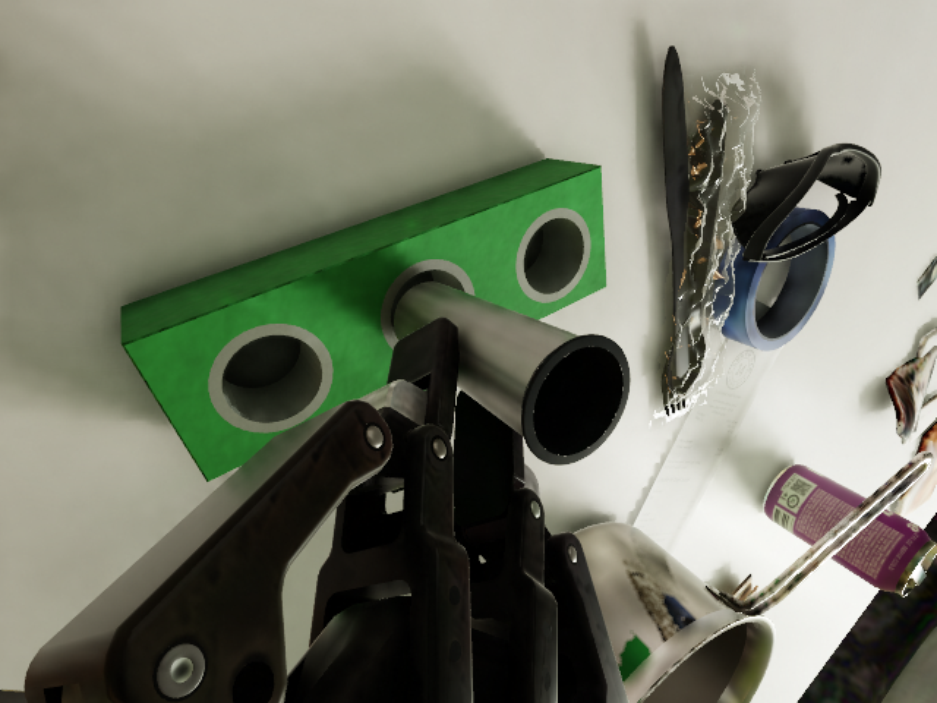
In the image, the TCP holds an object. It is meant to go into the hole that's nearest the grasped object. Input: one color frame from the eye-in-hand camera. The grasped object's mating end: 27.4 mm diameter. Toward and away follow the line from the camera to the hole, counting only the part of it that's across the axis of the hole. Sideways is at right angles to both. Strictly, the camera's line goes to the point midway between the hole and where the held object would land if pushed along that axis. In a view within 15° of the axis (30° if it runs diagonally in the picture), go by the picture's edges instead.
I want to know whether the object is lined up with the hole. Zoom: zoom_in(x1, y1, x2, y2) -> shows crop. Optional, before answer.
zoom_in(240, 180, 600, 540)
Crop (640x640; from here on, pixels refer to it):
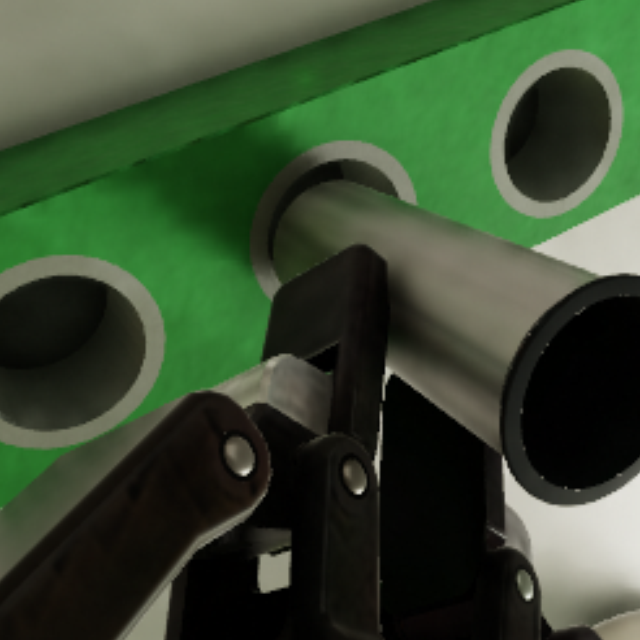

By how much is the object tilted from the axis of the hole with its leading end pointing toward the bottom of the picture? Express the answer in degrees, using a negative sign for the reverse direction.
+3

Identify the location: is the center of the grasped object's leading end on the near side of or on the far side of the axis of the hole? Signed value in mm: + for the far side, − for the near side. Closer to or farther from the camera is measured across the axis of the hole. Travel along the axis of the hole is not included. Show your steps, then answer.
Leading end at (332, 244), hole at (338, 233)
Gap along the axis ≈ 4.2 mm
Pushed straight in, it lands at (323, 237)
Its miss has a component of 9.3 px to the near side
Scale that way ≈ 4.04 px/mm
Offset = 9.3 / 4.04 = 2.3 mm
=> -2.3

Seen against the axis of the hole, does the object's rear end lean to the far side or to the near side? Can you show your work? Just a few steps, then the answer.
If it were straight, the object would be seen about 34° from end-on
It's seen about 30° from end-on
Its rear end leans 34 - 30 = 4° to the near side, so its leading end points to the far side
=> Near side
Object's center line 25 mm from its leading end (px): (393, 277)
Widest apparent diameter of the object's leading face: 131 px
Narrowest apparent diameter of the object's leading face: 113 px
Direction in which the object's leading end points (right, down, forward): [-0.50, -0.30, 0.81]
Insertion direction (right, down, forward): [-0.52, -0.37, 0.77]
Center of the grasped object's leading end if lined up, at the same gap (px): (347, 239)
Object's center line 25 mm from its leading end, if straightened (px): (395, 288)
